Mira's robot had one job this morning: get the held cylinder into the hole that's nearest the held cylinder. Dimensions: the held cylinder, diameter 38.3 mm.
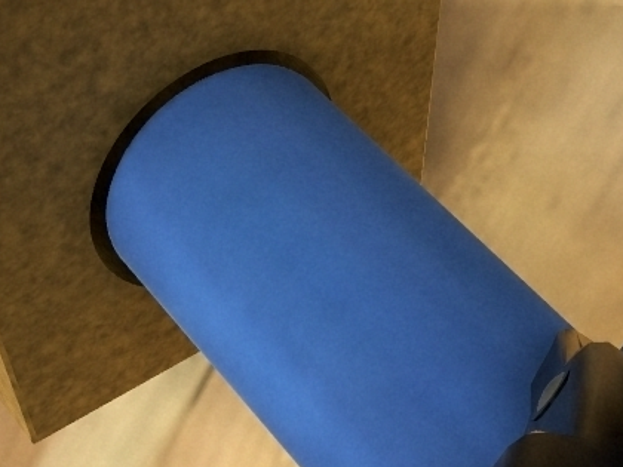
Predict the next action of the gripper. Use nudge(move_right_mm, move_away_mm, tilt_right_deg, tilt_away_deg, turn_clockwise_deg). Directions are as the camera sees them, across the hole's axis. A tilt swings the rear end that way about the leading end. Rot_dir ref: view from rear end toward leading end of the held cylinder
nudge(-0.3, 3.8, 1, 0, 0)
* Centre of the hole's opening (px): (219, 176)
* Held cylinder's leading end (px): (219, 172)
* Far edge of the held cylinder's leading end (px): (271, 225)
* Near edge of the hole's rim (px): (146, 103)
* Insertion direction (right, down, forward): [-0.66, -0.64, 0.39]
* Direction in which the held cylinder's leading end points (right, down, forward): [-0.65, -0.65, 0.39]
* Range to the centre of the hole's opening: 17.6 cm
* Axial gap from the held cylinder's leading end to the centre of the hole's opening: 2.4 mm
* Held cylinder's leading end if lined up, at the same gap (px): (228, 185)
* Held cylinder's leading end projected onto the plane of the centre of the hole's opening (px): (209, 163)
